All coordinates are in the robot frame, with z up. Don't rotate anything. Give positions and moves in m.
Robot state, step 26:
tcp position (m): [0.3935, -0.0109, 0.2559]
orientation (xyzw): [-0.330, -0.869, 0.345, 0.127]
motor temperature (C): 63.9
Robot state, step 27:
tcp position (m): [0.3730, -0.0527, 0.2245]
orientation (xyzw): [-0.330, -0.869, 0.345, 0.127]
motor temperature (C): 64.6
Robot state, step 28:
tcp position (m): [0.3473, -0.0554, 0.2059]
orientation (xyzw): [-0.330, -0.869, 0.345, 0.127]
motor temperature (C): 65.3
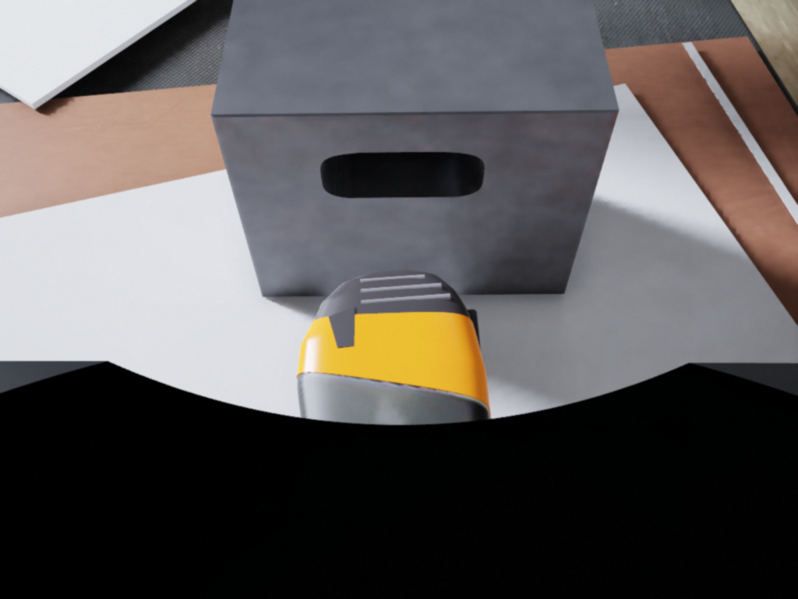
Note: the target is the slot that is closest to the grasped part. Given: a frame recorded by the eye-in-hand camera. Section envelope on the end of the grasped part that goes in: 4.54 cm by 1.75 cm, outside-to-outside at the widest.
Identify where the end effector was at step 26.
[0.3935, -0.0109, 0.2559]

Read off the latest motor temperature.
65.3 C
